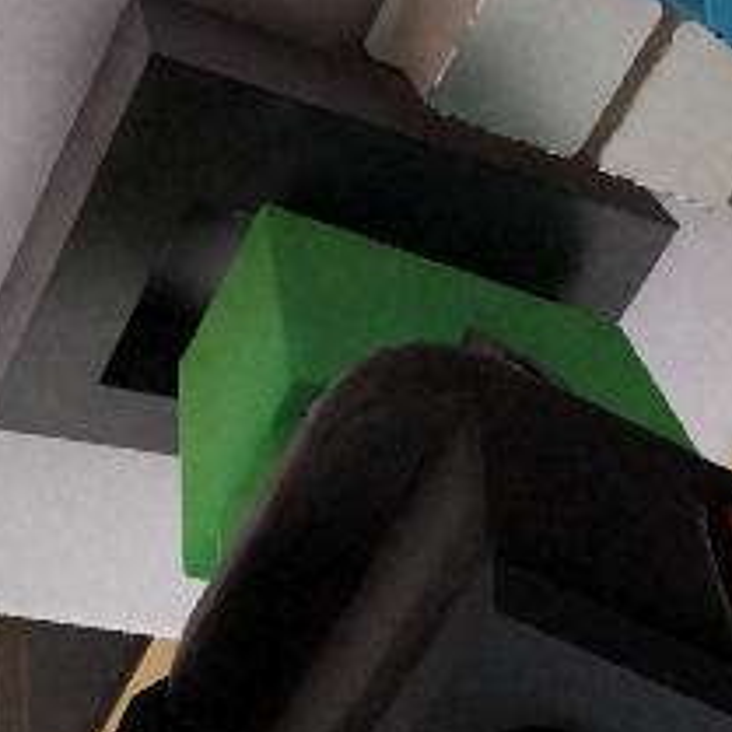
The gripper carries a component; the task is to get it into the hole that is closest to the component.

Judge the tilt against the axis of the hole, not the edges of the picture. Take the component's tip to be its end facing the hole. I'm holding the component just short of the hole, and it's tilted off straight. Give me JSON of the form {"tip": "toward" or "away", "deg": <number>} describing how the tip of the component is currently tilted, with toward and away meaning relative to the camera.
{"tip": "away", "deg": 4.9}

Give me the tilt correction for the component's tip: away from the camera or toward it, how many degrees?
Toward the camera, 4.9°

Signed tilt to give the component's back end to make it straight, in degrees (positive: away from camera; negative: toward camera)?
+4.9°

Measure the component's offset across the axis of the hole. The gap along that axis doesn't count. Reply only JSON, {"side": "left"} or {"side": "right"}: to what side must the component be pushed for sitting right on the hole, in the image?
{"side": "left"}

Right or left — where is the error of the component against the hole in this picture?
Right

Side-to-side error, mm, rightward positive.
9 mm

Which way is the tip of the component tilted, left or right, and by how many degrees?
Right, 4.4 degrees

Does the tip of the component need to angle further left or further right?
Further left
